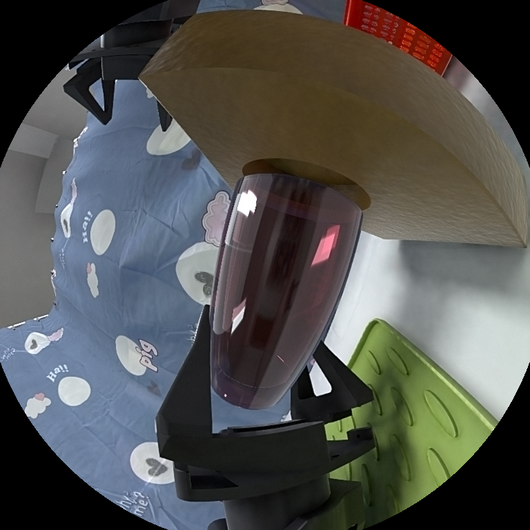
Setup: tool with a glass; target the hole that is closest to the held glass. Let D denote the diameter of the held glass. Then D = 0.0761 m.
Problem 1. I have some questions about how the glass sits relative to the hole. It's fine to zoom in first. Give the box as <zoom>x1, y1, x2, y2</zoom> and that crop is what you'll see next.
<zoom>140, 80, 470, 410</zoom>
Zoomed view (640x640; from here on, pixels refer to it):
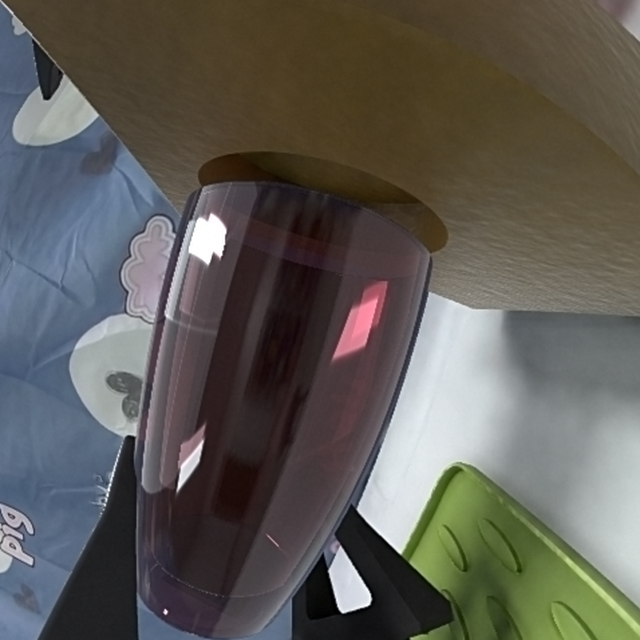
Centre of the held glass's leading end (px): (308, 239)
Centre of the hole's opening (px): (321, 212)
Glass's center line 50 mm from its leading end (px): (264, 398)
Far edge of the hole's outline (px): (313, 239)
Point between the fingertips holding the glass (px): (223, 459)
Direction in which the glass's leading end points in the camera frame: [0.26, -0.96, -0.06]
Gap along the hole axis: 9.2 mm
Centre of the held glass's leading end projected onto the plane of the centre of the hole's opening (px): (315, 211)
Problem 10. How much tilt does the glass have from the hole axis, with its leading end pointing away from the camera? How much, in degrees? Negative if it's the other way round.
4
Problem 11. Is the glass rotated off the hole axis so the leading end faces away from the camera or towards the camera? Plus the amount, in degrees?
Away, 4°
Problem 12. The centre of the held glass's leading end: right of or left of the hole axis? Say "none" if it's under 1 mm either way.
Left
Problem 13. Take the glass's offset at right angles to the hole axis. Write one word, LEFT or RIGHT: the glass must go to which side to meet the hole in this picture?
RIGHT
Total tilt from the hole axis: 4°
